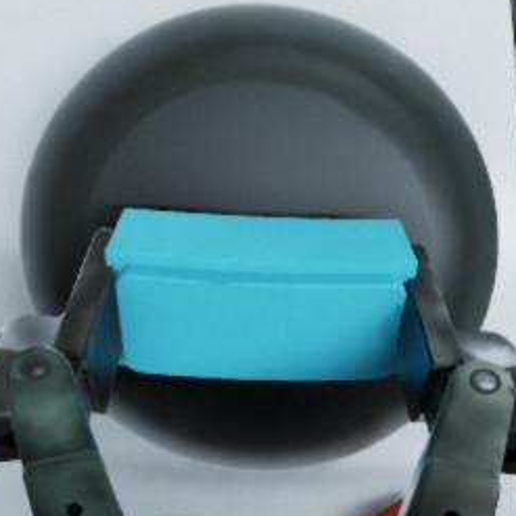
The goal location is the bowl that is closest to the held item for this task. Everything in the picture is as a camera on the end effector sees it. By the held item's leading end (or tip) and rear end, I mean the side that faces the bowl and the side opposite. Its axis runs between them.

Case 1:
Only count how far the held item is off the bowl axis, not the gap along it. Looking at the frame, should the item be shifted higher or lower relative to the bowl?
Higher
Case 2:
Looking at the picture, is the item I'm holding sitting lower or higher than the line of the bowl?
lower
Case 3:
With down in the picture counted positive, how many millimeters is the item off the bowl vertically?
4 mm
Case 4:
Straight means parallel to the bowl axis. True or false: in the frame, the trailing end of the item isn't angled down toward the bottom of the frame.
False
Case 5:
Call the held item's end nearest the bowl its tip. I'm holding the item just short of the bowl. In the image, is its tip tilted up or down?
Up
